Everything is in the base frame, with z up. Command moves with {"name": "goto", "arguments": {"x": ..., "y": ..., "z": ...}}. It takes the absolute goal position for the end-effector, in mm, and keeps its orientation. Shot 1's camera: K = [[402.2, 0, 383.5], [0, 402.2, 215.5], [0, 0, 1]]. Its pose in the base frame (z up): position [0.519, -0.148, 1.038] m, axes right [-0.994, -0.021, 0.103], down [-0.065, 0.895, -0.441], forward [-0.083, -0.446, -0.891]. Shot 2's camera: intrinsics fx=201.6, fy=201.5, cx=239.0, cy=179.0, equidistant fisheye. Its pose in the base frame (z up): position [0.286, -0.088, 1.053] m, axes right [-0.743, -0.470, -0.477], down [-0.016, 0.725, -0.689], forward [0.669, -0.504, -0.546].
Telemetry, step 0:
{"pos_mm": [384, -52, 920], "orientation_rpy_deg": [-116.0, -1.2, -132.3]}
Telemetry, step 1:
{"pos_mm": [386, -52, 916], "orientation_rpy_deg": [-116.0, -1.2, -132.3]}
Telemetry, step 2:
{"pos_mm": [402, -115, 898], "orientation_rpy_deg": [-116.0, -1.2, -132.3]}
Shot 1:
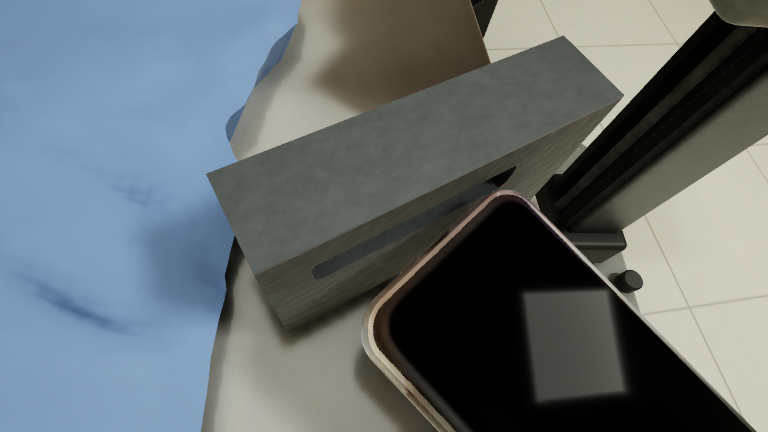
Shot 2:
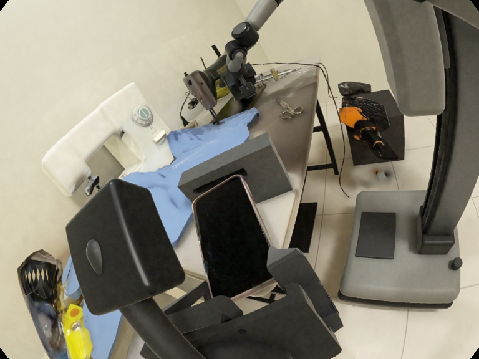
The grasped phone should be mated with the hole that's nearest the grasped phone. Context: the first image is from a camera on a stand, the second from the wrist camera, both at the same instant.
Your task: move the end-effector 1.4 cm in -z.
{"name": "goto", "arguments": {"x": 402, "y": -115, "z": 884}}
